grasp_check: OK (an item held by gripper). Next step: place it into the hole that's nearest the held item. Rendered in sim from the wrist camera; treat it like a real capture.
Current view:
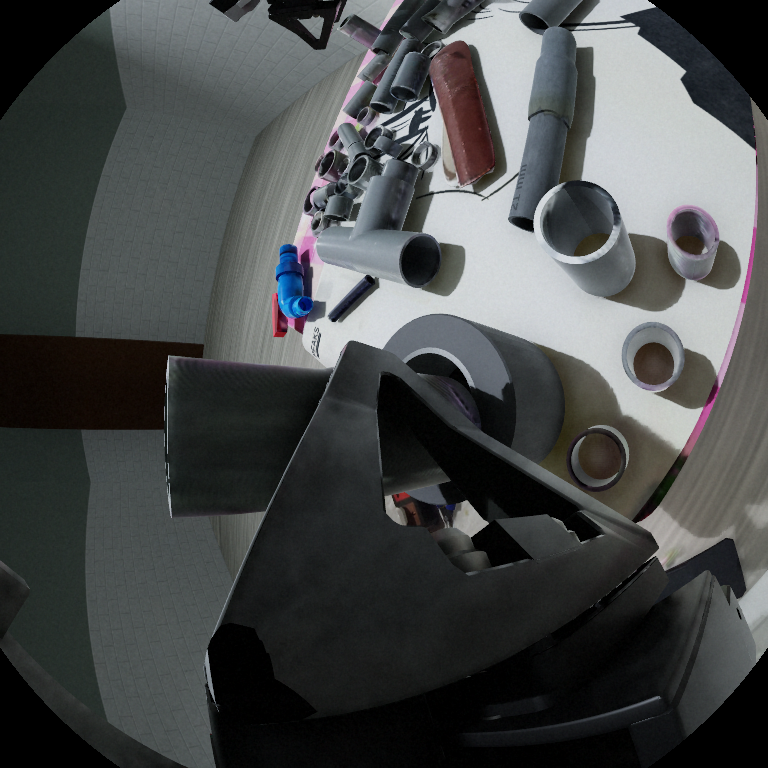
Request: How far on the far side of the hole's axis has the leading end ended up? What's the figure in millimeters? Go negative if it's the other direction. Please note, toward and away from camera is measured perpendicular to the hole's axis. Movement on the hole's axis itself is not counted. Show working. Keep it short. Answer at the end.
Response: Leading end at [438, 429], hole at [426, 410]
Gap along the axis ≈ 2.5 mm
Pushed straight in, it lands at [442, 428]
Its miss has a component of 14.2 px towards the camera
Scale that way ≈ 2.02 px/mm
Offset = 14.2 / 2.02 = 7.0 mm
Answer: -7.0

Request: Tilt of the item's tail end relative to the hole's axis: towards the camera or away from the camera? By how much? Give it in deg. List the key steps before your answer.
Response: If it were straight, the item would be seen about 39° from end-on
It's seen about 40° from end-on
Its tail end leans 40 - 39 = 1° away from the camera, so its leading end points towards the camera
Answer: away, 1 degree

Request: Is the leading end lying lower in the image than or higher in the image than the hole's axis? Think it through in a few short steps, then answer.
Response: Leading end at [438, 429], hole at [426, 410]
Gap along the axis ≈ 2.5 mm
Pushed straight in, it lands at [442, 428]
Its miss has a component of 20.0 px down in the image
Scale that way ≈ 2.63 px/mm
Offset = 20.0 / 2.63 = 7.6 mm
Answer: lower

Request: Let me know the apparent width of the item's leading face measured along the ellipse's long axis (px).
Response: 106 px

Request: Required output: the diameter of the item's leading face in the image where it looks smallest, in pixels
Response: 79 px

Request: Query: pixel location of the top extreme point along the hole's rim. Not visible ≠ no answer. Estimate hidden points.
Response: [421, 353]

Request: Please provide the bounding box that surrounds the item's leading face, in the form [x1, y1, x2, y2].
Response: [402, 376, 481, 481]

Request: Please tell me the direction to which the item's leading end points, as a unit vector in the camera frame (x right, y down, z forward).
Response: [0.76, 0.06, 0.65]

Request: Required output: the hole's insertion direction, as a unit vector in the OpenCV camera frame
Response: [0.75, 0.02, 0.66]

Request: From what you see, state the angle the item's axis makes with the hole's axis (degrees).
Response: 2 degrees
